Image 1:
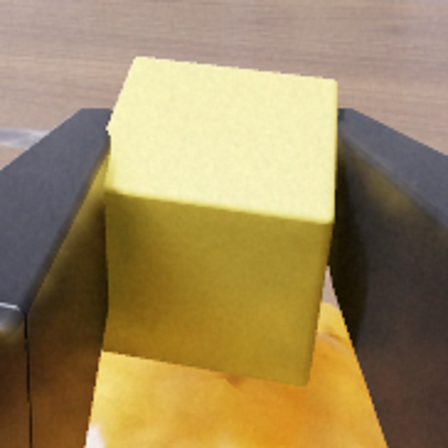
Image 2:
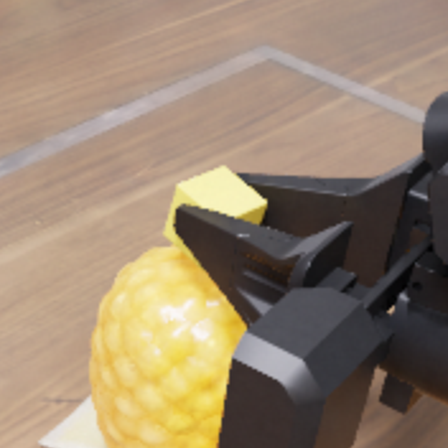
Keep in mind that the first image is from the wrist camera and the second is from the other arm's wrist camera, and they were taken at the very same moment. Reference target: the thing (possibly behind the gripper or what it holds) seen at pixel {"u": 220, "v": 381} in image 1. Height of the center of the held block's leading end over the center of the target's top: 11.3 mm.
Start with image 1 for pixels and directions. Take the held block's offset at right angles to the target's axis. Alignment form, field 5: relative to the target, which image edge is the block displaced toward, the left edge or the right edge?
Left edge

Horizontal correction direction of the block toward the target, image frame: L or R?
R

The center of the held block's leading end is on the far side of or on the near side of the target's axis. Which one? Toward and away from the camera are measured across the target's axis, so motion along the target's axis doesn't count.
Far side

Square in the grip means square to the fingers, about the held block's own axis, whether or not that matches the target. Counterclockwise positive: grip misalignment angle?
-12°

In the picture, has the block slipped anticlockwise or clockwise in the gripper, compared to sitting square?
clockwise

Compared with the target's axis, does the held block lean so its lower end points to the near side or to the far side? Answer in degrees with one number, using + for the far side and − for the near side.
11

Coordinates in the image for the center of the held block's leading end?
(211, 288)

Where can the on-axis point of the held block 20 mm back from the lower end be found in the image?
(219, 159)

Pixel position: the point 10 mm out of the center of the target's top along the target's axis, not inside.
(224, 313)

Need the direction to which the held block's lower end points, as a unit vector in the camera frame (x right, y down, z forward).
[-0.01, 0.86, 0.50]

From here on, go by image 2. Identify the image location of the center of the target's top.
(212, 268)

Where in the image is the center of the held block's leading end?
(206, 243)

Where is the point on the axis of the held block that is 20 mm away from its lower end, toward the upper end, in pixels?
(219, 202)

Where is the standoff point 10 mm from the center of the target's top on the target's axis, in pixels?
(214, 247)

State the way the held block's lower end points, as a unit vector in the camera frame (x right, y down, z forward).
[-0.13, 0.64, 0.76]

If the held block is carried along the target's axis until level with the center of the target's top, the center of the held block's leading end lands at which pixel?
(203, 267)

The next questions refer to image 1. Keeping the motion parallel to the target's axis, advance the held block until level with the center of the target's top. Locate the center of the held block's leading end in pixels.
(207, 363)

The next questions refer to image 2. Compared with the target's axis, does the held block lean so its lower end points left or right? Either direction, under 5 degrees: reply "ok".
Left

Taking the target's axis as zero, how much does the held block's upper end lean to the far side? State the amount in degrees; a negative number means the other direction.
-6
